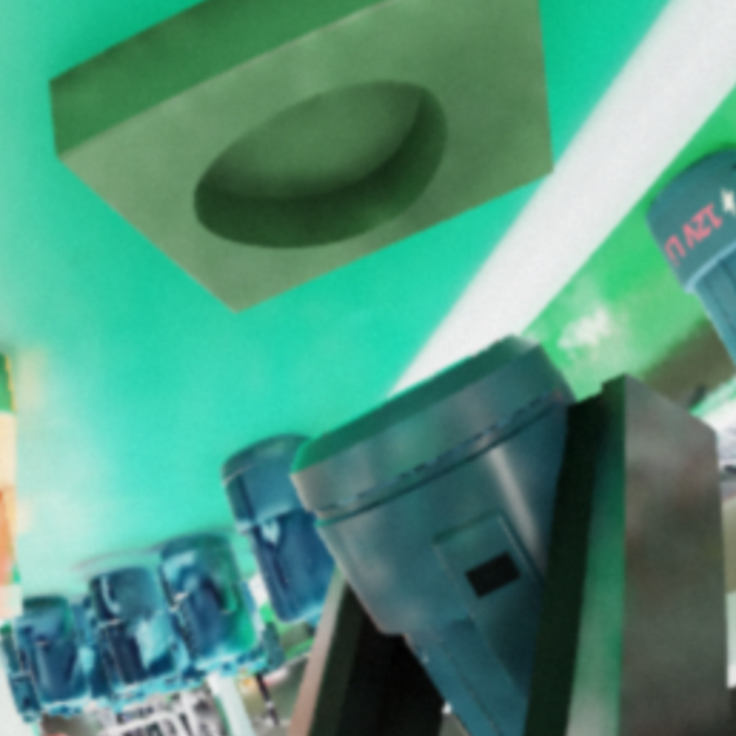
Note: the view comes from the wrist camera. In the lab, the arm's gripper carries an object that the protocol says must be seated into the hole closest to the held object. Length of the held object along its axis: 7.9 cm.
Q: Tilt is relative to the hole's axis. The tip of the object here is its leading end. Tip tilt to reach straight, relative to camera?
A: 18° away from the camera.
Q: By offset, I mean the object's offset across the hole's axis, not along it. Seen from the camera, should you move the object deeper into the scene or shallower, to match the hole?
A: Shallower
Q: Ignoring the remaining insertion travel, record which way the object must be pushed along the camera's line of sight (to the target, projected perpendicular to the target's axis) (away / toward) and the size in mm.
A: Toward, 2.8 mm
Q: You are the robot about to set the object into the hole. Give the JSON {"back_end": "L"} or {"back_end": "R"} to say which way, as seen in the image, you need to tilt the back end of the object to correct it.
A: {"back_end": "L"}
